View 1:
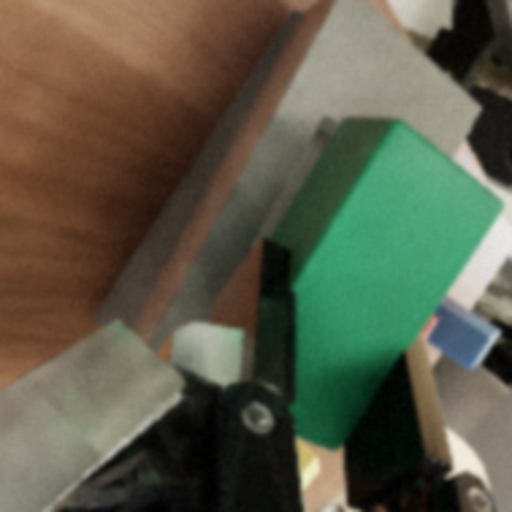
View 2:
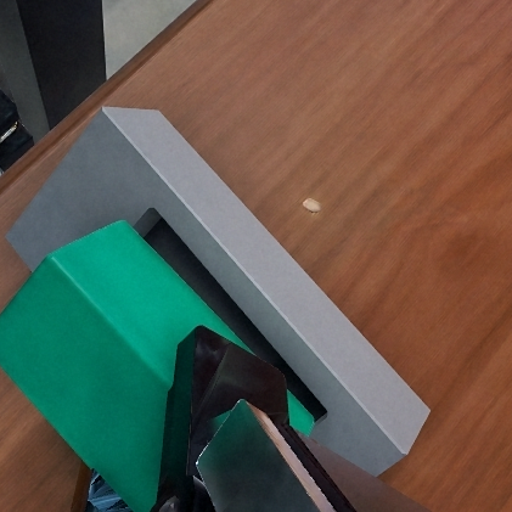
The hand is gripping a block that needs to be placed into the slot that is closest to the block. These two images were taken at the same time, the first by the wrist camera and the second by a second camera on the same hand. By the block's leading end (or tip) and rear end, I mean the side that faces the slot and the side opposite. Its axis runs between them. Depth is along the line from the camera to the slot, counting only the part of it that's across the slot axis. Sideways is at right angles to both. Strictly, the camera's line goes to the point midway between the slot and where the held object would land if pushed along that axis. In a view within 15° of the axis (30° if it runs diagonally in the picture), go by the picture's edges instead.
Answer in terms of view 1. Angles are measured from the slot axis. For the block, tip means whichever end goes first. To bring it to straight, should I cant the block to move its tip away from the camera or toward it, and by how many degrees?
Tip toward the camera, 3.0°
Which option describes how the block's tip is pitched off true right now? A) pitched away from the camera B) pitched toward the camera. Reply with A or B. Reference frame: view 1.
A
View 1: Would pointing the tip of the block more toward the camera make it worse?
No
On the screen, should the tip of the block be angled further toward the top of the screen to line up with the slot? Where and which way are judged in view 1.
No
